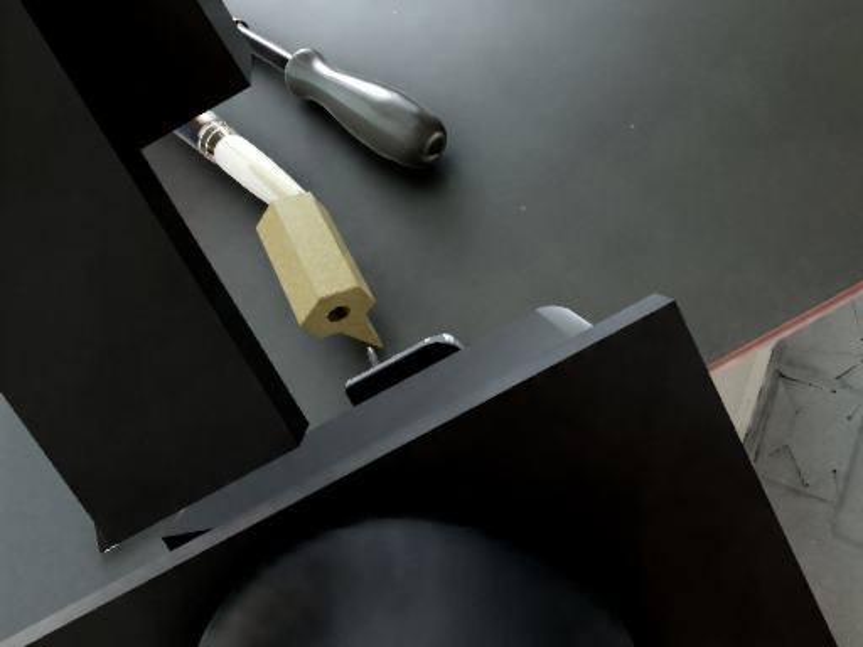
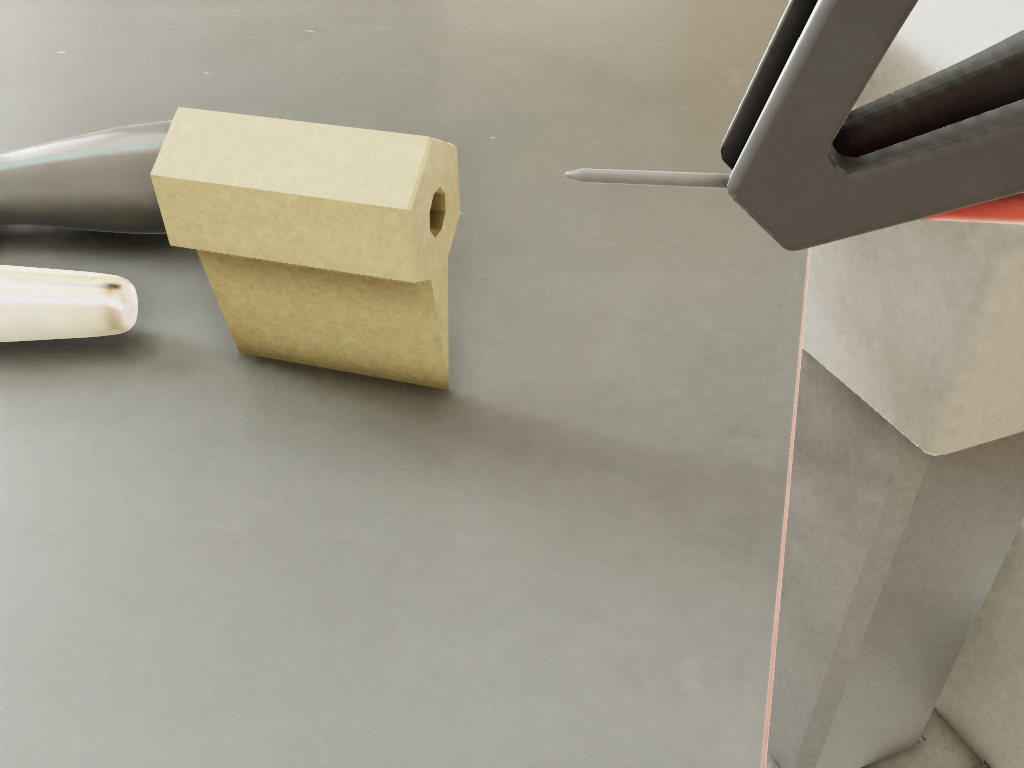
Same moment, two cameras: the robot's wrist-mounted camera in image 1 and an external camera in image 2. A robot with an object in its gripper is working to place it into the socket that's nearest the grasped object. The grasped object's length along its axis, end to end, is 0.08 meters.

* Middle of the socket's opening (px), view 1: (338, 313)
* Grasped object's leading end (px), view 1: (368, 347)
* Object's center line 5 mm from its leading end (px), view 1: (374, 359)
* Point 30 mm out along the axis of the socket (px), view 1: (375, 388)
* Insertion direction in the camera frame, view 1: [-0.44, -0.77, 0.45]
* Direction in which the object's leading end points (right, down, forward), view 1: [-0.40, -0.74, 0.54]
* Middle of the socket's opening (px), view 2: (437, 212)
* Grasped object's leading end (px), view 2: (565, 174)
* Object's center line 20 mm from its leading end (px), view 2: (690, 179)
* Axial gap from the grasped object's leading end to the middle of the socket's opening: 20.1 mm
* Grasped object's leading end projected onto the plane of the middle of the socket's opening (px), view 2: (446, 160)
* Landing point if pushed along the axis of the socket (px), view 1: (343, 297)

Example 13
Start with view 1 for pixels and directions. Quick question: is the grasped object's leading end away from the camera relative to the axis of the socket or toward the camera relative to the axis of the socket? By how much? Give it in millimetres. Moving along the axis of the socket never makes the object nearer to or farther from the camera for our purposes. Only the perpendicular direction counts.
Toward, 7.8 mm

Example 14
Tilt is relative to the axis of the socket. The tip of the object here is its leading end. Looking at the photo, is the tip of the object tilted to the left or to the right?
To the right.

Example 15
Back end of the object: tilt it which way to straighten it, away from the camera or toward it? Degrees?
Away from the camera, 5°

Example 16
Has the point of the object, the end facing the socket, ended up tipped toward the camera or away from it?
Away from it
